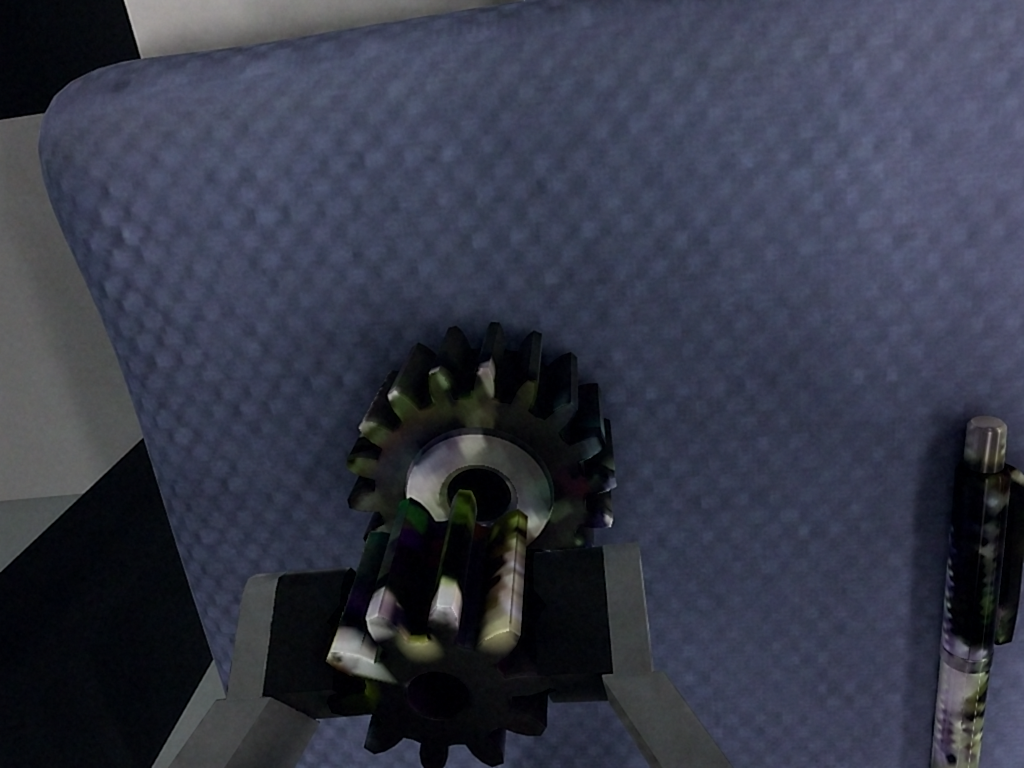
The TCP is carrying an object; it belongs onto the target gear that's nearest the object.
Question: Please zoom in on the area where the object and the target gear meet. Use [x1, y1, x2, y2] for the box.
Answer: [250, 310, 700, 760]
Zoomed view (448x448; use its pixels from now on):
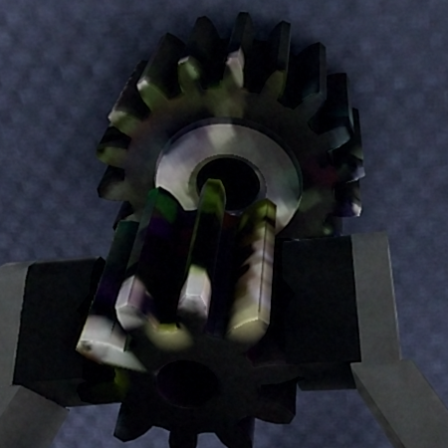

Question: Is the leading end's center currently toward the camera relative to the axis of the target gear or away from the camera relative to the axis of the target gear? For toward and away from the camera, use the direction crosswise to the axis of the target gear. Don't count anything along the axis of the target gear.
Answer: toward

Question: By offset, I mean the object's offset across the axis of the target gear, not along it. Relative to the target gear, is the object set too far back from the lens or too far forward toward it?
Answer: Too far forward toward the lens, 1.8 mm.

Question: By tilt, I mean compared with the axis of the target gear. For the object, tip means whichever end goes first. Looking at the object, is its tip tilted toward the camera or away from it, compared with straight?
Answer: toward

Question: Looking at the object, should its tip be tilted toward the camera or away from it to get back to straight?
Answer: away

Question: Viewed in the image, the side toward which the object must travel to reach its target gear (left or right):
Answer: Right

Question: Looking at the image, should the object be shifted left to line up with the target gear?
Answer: No

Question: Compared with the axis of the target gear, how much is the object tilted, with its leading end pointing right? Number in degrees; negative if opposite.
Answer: -1
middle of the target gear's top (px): (227, 188)
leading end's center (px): (208, 257)
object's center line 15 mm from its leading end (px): (196, 327)
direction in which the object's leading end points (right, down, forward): [0.06, -0.46, 0.89]
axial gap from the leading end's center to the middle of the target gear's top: 23.5 mm
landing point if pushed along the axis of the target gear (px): (224, 179)
